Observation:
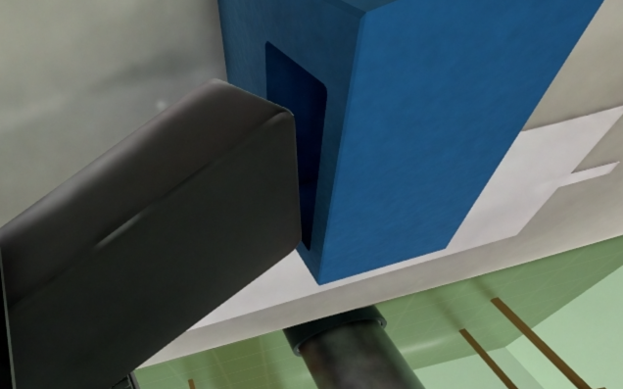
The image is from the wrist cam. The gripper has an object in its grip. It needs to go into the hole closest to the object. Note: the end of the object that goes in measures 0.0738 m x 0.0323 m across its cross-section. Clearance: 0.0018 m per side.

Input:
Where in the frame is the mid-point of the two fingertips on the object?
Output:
[39, 294]
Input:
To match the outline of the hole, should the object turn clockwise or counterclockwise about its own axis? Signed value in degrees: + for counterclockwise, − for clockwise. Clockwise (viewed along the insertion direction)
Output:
0
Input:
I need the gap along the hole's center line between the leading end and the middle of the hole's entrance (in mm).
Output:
8.5 mm
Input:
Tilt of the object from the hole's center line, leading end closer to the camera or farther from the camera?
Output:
Farther
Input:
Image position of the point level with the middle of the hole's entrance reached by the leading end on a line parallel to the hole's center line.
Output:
[289, 157]
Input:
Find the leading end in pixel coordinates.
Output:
[266, 166]
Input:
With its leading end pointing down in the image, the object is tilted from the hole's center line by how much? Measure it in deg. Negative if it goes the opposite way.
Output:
-17
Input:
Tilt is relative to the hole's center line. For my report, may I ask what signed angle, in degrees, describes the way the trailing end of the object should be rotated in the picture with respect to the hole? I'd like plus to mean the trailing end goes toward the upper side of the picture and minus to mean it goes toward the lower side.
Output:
+17°
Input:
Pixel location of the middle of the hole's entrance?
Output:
[289, 157]
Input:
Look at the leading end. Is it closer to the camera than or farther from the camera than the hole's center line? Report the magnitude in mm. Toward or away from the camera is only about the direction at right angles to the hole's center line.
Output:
0.0 mm
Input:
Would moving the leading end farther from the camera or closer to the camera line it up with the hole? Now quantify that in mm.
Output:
0.0 mm
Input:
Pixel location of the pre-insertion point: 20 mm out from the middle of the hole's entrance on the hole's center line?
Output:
[235, 176]
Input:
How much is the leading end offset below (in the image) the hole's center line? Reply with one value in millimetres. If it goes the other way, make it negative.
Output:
+0.2
